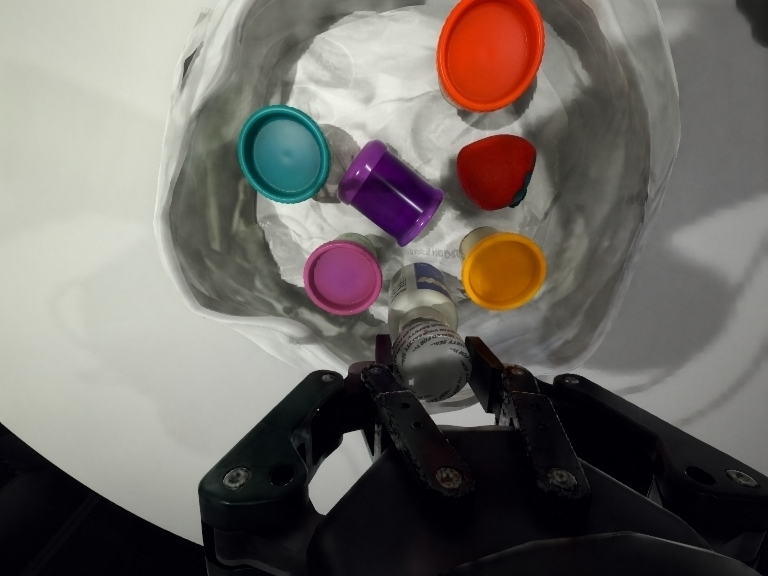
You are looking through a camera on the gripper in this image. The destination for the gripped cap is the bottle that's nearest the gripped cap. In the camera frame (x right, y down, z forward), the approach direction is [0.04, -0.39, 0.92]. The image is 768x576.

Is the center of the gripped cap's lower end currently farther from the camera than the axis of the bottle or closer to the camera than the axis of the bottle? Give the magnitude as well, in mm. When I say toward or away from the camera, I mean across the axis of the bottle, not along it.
5 mm closer
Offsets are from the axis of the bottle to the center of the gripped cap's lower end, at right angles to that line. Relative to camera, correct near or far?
Far
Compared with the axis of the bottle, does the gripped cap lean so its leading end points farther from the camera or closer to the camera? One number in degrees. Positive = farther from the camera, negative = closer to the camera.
0
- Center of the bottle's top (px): x=425, y=341
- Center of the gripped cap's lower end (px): x=426, y=351
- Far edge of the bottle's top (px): x=428, y=363
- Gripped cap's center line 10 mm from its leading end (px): x=429, y=362
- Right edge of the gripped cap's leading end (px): x=460, y=345
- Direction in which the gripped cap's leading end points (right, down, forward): [-0.03, -0.37, 0.93]
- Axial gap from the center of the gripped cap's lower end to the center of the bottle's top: 17 mm
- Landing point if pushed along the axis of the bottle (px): x=423, y=334
